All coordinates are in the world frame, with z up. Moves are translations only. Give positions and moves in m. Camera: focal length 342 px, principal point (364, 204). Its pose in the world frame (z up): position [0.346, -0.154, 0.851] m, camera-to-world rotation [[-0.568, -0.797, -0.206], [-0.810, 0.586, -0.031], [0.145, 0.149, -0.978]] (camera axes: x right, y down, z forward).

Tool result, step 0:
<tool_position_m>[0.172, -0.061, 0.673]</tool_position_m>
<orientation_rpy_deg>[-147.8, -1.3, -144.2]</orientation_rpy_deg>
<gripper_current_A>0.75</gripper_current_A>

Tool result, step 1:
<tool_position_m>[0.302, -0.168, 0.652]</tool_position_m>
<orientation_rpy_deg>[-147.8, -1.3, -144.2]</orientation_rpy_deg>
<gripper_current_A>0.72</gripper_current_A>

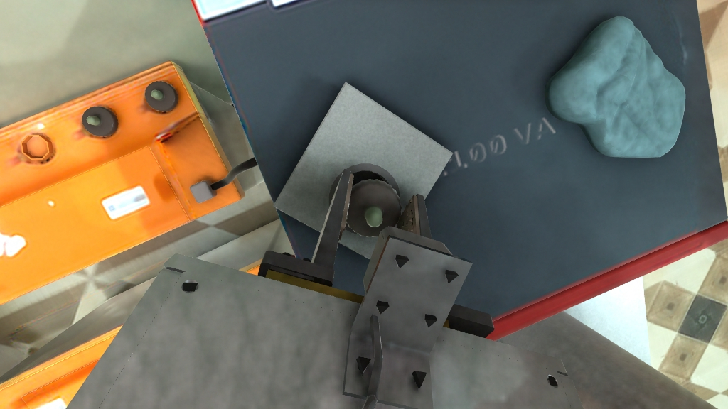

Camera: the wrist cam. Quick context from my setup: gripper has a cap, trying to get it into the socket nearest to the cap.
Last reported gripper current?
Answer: 0.72 A

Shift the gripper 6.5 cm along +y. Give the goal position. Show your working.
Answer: Now at [0.302, -0.168, 0.652]
Move by [0.000, 0.065, 0.000]
x: 0.302 + 0.000 = 0.302
y: -0.168 + 0.065 = -0.103
z: 0.652 + 0.000 = 0.652
Final answer: [0.302, -0.103, 0.652]

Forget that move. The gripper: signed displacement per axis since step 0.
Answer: [0.130, -0.107, -0.021]

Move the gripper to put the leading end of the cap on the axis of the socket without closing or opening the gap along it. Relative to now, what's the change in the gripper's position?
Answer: [0.005, 0.001, 0.000]
